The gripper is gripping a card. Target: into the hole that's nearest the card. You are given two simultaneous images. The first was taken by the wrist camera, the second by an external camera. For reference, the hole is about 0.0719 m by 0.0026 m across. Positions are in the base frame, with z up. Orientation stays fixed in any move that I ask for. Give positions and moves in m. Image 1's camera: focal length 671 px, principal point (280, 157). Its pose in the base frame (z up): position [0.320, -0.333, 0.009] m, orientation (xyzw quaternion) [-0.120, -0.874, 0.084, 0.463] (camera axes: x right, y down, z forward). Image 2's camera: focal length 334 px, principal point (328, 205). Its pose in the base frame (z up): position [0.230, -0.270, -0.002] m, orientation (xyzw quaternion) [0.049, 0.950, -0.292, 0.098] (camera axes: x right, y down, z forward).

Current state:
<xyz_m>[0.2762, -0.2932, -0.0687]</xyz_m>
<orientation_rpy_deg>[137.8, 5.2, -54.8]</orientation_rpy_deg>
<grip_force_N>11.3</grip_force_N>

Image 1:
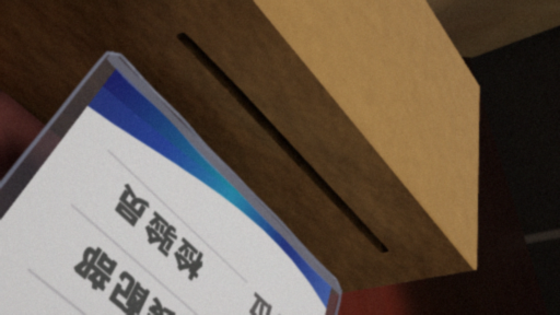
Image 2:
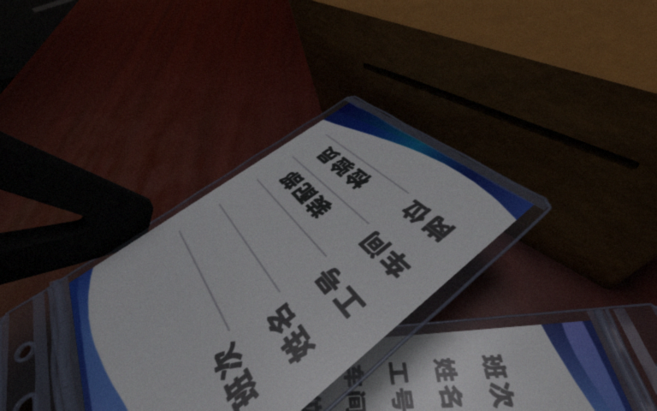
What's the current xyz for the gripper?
[0.2762, -0.2932, -0.0687]
